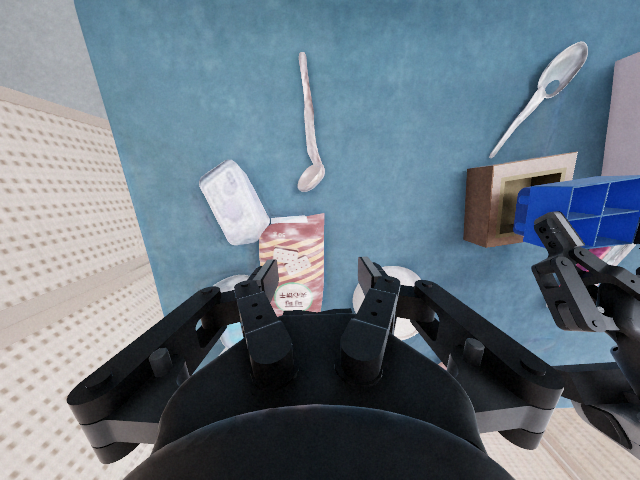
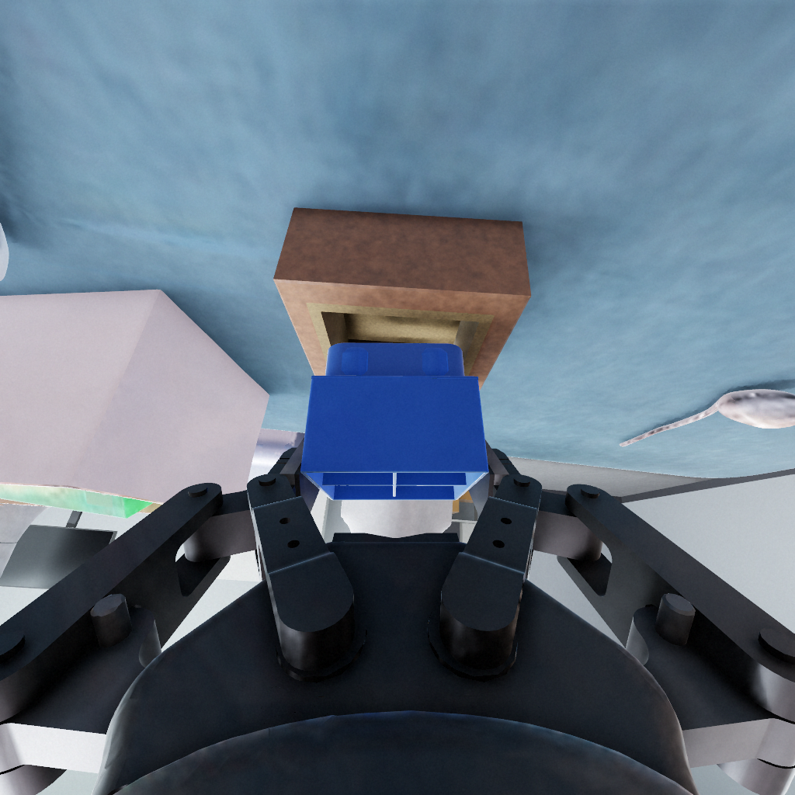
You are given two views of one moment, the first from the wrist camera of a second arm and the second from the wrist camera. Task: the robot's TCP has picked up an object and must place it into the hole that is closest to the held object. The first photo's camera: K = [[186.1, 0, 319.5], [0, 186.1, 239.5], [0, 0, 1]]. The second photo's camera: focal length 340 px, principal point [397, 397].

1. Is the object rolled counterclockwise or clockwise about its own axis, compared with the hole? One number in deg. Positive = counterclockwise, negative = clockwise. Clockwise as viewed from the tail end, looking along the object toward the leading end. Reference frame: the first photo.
+0.3
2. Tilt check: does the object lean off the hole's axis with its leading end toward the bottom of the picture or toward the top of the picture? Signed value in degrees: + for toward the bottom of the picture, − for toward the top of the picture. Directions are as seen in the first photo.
-1.3
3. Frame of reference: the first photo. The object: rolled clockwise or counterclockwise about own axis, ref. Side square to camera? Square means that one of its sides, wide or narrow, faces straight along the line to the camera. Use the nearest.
Counterclockwise
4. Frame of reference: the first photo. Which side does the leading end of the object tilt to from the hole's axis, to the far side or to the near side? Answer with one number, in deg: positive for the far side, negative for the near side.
+3.8
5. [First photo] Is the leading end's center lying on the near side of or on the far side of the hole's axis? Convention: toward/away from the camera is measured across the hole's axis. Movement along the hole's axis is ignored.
Far side
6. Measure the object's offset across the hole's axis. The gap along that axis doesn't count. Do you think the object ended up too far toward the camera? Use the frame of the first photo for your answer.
No
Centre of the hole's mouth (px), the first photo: [529, 204]
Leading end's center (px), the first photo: [541, 208]
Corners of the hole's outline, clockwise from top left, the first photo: [505, 181], [561, 172], [551, 226], [499, 234]
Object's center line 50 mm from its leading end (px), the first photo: [597, 215]
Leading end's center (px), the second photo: [394, 376]
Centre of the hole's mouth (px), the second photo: [398, 358]
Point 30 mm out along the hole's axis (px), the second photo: [394, 411]
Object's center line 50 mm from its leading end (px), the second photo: [394, 479]
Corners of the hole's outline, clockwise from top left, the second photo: [320, 311], [479, 321], [453, 391], [341, 383]
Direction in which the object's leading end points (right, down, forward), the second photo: [0.00, -0.91, 0.42]
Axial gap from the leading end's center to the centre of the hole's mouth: 12.9 mm
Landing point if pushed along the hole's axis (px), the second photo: [396, 353]
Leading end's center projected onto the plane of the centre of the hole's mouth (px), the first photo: [529, 207]
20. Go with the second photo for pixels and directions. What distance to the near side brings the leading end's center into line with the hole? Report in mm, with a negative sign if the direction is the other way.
-4.2
